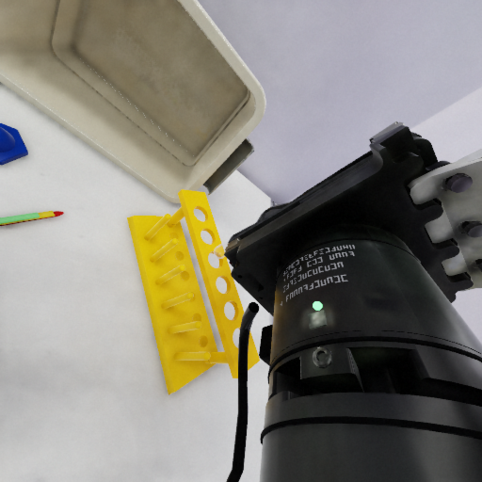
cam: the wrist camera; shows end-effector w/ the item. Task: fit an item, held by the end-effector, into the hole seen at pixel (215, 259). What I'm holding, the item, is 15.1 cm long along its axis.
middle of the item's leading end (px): (215, 254)
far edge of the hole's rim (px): (221, 256)
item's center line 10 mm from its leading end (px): (221, 251)
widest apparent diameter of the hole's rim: 18 px
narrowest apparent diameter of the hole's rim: 13 px
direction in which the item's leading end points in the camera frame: [-0.74, 0.44, 0.51]
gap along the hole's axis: 17 mm
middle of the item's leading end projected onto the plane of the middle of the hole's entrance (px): (207, 259)
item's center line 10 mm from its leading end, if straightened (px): (220, 251)
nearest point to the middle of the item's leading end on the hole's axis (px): (224, 255)

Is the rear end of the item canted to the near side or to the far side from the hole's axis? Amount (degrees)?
Can't tell exactly from this view: probably between 8.0 deg to the near side and 22.0 deg to the far side. I'd look again from closer, or from another side.

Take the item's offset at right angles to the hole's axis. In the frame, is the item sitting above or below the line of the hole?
Above

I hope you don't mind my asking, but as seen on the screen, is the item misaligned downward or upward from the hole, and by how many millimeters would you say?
Upward, 5 mm

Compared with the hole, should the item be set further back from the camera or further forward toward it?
Further back

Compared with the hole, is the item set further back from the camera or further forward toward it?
Further forward
